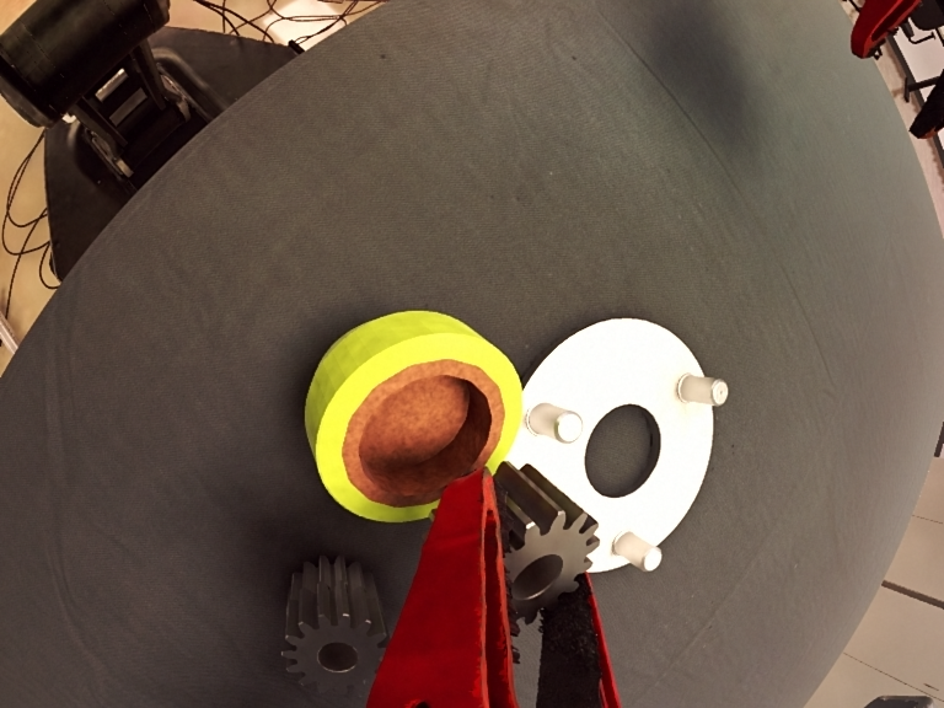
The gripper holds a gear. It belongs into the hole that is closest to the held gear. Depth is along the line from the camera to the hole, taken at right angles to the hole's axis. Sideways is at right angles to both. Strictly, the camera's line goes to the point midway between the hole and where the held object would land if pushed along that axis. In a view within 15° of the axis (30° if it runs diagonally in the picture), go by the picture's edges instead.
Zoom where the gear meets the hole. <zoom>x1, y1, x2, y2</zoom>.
<zoom>270, 330, 600, 660</zoom>
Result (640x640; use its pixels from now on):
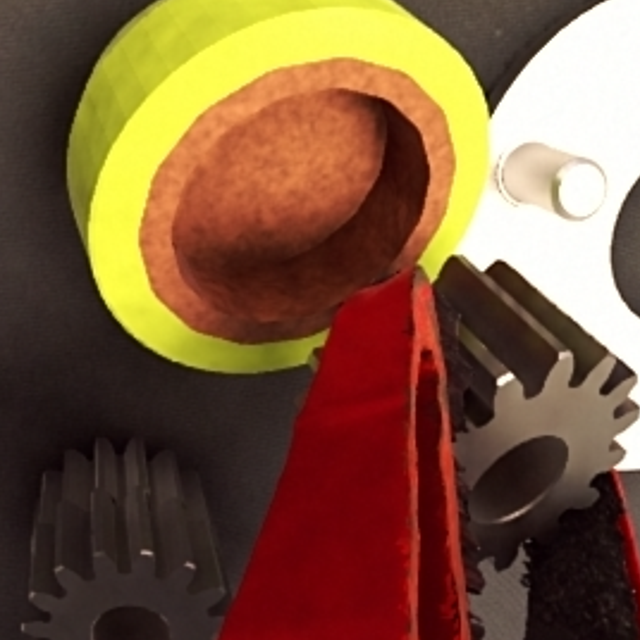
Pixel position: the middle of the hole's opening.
(307, 214)
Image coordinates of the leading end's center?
(423, 371)
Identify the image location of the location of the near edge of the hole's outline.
(240, 119)
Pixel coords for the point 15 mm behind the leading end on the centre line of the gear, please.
(477, 434)
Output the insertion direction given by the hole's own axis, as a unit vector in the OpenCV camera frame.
[-0.47, -0.40, 0.79]
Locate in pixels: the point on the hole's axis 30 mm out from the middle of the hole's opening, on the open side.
(400, 339)
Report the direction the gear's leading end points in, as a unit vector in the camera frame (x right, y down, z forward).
[-0.47, -0.32, 0.83]
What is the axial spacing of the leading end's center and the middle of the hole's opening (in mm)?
24
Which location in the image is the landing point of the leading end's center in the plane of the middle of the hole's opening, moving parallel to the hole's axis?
(353, 278)
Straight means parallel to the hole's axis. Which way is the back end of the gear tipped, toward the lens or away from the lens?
Toward the lens
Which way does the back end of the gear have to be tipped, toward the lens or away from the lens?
Away from the lens
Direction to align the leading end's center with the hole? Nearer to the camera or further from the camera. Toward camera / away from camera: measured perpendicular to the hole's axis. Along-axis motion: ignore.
nearer
